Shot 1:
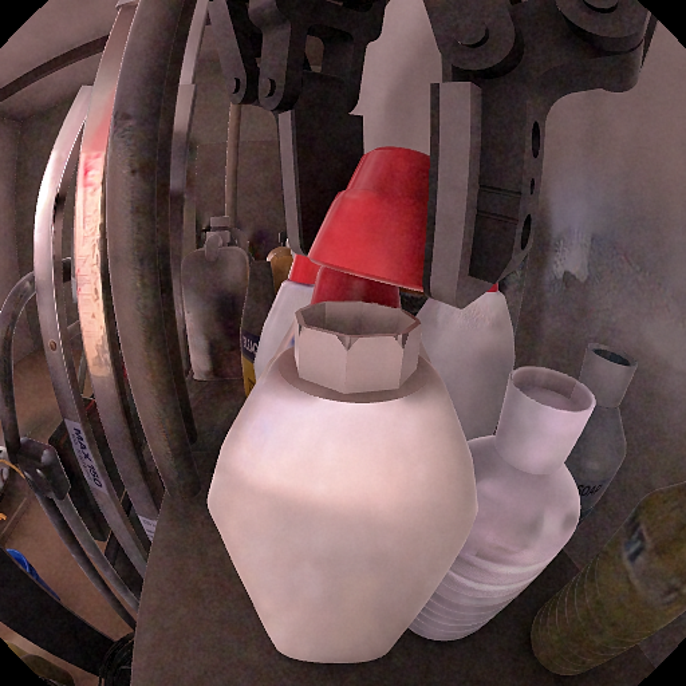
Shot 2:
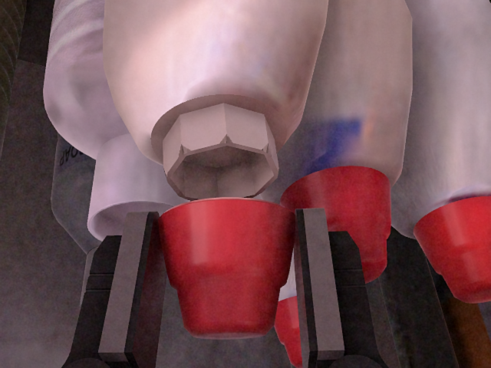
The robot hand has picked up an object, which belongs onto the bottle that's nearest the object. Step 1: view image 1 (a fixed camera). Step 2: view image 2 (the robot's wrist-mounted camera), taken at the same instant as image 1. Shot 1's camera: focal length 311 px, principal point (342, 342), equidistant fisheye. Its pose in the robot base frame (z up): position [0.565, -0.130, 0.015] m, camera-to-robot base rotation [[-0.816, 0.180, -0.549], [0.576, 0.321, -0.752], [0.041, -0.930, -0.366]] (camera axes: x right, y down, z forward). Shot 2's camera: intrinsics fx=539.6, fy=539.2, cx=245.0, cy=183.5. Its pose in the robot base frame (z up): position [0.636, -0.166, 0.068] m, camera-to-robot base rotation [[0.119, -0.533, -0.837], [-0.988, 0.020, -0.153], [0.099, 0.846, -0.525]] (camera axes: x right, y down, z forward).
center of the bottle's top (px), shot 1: (356, 315)
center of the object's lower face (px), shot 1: (381, 276)
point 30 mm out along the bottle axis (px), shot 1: (363, 176)
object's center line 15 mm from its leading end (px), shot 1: (396, 213)
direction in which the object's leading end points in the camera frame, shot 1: [-0.22, 0.93, 0.30]
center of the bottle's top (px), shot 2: (223, 176)
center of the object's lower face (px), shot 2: (227, 220)
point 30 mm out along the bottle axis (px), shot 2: (233, 291)
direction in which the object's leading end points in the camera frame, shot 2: [-0.02, -0.93, 0.37]
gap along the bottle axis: 8 mm
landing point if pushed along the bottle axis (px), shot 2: (225, 192)
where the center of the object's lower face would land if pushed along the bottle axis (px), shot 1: (379, 310)
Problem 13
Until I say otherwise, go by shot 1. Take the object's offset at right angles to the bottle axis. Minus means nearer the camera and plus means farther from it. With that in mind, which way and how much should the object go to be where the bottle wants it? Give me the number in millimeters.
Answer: -6 mm
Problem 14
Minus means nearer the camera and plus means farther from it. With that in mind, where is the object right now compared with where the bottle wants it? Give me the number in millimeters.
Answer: +6 mm
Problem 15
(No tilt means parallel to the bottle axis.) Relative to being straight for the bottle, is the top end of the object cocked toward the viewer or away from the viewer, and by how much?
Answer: Away from the viewer, 4.5°
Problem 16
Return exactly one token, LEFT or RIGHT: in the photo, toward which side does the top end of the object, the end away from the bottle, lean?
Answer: RIGHT
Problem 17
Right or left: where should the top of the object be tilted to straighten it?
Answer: left
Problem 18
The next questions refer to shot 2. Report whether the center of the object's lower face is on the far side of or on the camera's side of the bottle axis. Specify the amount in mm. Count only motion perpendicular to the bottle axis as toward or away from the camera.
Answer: 8 mm to the far side
